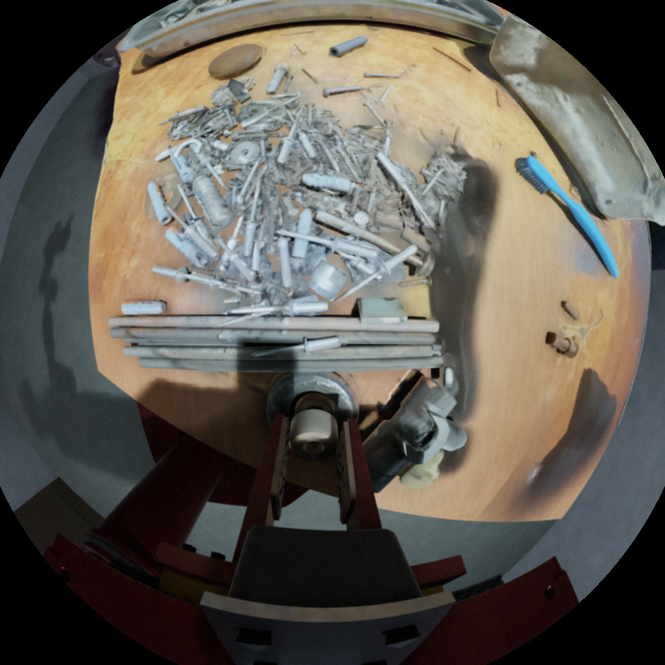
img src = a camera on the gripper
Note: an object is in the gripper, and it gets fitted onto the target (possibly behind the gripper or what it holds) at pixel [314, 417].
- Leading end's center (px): [314, 426]
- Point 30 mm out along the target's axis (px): [313, 446]
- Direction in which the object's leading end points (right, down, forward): [-0.04, -0.39, 0.92]
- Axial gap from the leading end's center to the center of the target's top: 15 mm
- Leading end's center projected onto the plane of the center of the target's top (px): [314, 413]
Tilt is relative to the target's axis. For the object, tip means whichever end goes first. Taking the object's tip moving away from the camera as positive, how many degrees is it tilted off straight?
-17°
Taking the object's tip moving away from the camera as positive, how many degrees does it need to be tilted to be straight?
17°
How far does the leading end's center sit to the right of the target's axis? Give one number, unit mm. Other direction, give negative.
0
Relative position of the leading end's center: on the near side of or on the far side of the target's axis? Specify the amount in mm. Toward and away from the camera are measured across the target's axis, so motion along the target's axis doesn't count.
Near side, 2 mm
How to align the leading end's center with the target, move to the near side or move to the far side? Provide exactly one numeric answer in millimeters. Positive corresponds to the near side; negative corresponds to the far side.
-2
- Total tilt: 17°
